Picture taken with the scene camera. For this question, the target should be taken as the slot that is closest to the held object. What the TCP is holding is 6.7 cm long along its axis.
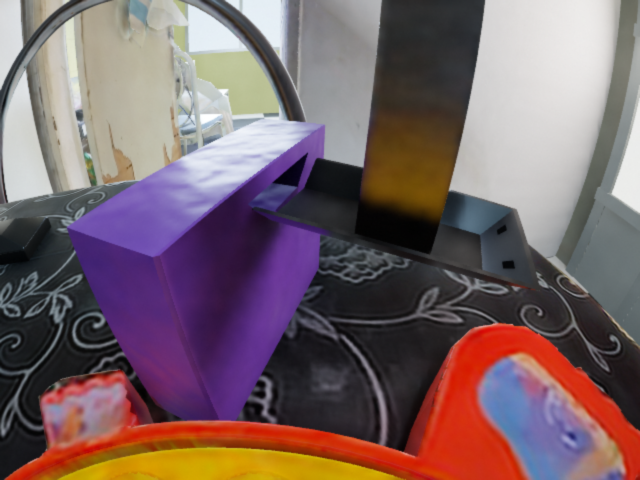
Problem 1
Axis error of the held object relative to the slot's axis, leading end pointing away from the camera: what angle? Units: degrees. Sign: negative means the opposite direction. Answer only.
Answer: 3
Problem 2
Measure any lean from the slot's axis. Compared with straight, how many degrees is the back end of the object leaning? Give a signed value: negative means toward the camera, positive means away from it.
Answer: -3°
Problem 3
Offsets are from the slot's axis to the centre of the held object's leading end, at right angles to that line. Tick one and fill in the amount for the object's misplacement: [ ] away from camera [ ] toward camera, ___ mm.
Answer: Away from camera, 1.3 mm
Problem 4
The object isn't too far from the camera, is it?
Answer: Yes, it is.
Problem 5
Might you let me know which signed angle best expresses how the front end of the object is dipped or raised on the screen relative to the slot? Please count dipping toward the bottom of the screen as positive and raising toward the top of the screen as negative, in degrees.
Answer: -4°
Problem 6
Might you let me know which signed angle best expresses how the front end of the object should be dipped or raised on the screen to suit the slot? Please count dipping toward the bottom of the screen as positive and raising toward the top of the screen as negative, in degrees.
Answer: +4°
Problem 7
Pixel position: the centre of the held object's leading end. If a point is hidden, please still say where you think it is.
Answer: (289, 191)
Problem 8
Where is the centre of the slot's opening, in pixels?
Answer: (283, 187)
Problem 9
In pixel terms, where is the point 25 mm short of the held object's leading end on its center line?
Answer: (374, 212)
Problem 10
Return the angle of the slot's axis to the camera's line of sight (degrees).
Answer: 69
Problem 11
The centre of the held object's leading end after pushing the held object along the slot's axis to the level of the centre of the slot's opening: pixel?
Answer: (284, 190)
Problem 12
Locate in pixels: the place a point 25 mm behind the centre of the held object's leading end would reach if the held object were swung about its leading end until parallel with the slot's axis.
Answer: (376, 206)
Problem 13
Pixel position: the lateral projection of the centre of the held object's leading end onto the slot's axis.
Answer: (288, 187)
